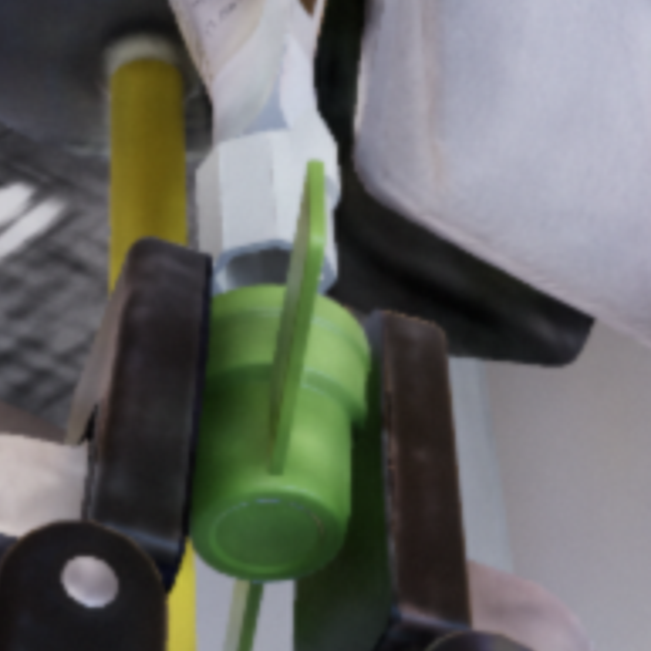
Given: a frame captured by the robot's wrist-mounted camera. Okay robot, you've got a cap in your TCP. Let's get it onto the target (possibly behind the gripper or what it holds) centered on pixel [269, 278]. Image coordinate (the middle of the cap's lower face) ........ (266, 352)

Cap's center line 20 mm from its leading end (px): (269, 539)
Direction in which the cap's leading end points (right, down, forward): [-0.04, -0.64, 0.77]
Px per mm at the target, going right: 11.0
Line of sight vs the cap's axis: 49°
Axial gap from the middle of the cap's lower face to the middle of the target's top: 7.5 mm
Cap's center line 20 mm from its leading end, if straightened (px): (279, 562)
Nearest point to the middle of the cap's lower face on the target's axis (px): (273, 349)

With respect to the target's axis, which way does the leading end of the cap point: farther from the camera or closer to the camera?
Farther

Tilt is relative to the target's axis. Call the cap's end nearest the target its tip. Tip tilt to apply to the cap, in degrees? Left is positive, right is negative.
+2°

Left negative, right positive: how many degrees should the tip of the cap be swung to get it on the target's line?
-2°
